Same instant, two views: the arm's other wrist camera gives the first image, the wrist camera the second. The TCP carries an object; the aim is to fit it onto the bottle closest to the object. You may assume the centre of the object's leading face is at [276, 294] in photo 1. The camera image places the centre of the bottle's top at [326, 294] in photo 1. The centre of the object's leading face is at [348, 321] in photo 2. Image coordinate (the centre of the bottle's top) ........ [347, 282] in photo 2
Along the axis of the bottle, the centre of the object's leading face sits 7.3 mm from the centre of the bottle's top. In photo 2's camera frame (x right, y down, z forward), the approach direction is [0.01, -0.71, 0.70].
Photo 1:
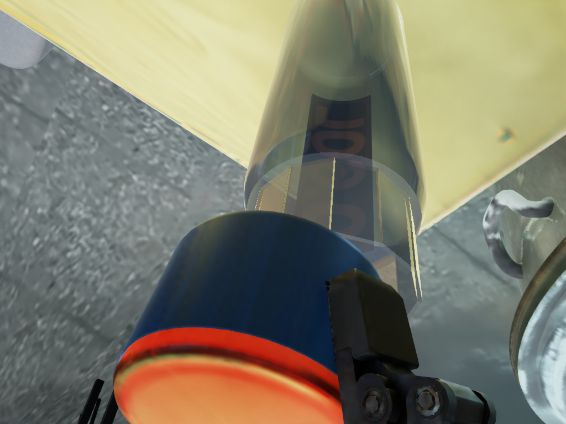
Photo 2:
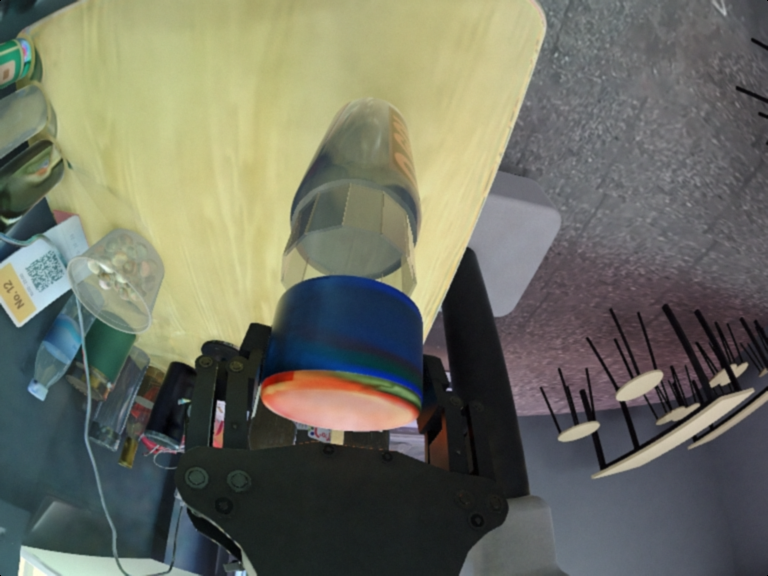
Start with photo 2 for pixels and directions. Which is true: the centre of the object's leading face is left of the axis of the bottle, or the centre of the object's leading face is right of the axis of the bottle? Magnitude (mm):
right, 2.4 mm
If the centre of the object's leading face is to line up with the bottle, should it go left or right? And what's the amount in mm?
left, 2.4 mm
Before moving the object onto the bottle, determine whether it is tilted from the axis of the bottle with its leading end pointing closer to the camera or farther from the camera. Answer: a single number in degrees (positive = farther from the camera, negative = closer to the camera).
-7
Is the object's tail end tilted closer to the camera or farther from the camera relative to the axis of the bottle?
farther
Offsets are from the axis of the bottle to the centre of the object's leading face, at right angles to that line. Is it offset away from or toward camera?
Away
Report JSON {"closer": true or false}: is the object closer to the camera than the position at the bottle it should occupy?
{"closer": false}
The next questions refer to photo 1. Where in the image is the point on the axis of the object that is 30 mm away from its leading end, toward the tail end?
[248, 388]
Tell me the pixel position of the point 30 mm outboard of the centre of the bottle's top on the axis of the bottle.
[320, 387]
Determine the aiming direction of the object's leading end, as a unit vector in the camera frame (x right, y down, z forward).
[0.22, -0.62, 0.75]
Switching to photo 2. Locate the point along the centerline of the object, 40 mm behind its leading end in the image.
[339, 412]
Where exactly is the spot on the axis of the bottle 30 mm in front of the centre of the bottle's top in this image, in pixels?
[340, 342]
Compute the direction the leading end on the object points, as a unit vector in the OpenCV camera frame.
[0.03, -0.79, 0.61]
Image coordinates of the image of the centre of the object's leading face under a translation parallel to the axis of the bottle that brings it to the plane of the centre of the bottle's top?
[350, 308]
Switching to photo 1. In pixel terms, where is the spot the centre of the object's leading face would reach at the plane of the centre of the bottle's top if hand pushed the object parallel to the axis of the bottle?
[279, 275]
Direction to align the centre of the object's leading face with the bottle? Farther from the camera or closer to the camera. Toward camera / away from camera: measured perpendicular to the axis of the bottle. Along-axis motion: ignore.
farther
